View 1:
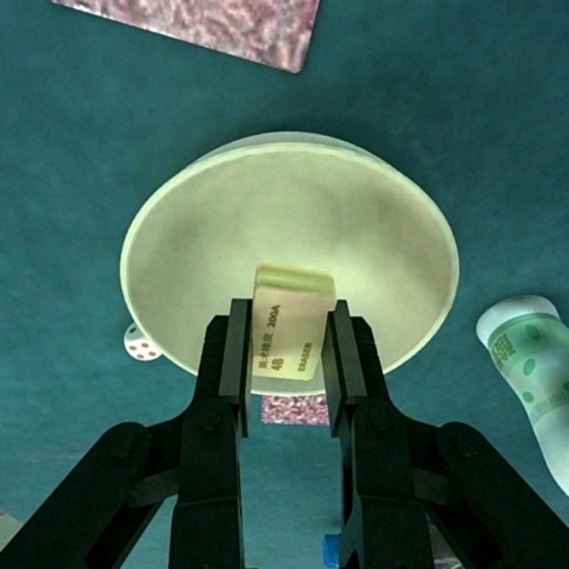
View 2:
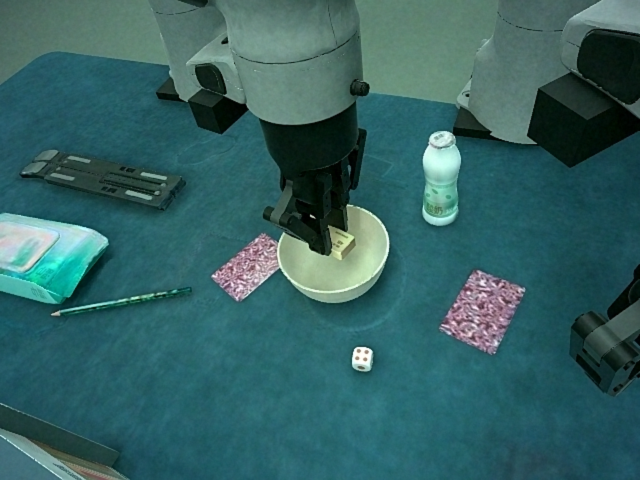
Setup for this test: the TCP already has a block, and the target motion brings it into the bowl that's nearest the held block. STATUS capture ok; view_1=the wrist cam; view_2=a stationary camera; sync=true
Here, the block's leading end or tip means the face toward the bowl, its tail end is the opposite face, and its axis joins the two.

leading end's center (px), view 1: (286, 312)
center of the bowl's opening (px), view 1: (288, 305)
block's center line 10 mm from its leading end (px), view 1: (287, 333)
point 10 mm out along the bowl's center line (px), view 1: (289, 326)
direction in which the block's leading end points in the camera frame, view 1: [-0.01, -0.64, 0.77]
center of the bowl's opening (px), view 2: (332, 244)
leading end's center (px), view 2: (332, 244)
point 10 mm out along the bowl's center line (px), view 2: (331, 238)
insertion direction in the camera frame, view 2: [0.15, 0.63, 0.76]
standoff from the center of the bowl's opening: 2.2 mm
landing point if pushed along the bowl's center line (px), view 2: (333, 245)
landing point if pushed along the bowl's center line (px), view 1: (286, 308)
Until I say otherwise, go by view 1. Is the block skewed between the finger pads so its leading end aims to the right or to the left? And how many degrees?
1 deg right
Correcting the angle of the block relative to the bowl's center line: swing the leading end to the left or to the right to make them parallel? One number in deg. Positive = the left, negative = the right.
-1
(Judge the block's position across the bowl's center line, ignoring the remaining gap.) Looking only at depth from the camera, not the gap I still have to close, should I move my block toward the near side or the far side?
Toward the near side.
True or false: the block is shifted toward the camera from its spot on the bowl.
False
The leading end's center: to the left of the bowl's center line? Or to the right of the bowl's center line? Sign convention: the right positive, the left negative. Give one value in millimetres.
-0.8
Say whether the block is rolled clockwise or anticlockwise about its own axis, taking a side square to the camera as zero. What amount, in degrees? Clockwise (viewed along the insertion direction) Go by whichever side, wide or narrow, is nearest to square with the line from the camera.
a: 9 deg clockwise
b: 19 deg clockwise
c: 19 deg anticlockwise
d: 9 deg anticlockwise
a
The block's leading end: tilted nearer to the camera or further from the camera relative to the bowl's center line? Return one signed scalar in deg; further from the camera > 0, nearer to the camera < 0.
1
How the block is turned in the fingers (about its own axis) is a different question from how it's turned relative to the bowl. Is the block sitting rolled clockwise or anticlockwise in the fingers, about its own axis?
clockwise
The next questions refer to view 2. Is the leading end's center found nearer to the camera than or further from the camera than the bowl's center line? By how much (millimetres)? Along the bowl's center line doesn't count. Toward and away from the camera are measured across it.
1.5 mm nearer
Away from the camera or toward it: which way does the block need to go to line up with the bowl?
away
